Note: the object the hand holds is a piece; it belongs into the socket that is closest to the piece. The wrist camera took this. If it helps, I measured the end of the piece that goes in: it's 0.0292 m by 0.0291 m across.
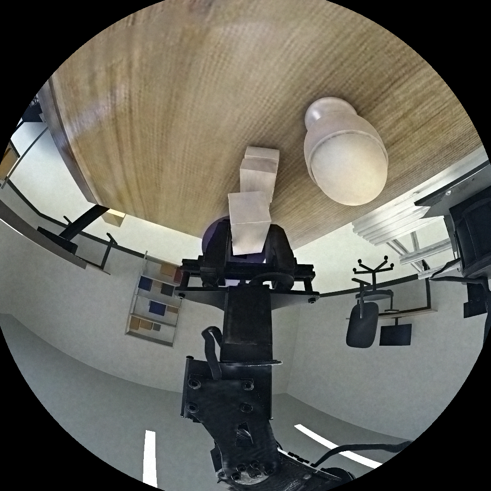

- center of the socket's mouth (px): (234, 243)
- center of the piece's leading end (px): (245, 241)
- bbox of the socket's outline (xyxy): [217, 228, 251, 259]
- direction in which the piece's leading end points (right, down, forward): [-0.03, 0.40, 0.92]
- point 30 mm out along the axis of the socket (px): (233, 229)
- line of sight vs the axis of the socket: 24°
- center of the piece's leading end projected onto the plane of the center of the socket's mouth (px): (245, 242)
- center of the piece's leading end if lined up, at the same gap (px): (234, 241)

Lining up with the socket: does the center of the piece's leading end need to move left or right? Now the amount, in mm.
11.6 mm left

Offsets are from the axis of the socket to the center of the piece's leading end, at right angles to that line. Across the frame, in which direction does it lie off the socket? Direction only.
right

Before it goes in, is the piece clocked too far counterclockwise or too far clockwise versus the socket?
counterclockwise

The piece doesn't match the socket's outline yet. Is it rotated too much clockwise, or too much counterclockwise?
It's rotated too much counterclockwise.

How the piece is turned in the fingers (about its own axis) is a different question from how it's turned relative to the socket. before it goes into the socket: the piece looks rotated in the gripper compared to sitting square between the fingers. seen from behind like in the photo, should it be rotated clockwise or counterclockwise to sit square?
clockwise

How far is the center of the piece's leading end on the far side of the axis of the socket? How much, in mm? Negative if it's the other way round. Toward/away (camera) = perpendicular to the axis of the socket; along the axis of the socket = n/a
1.0
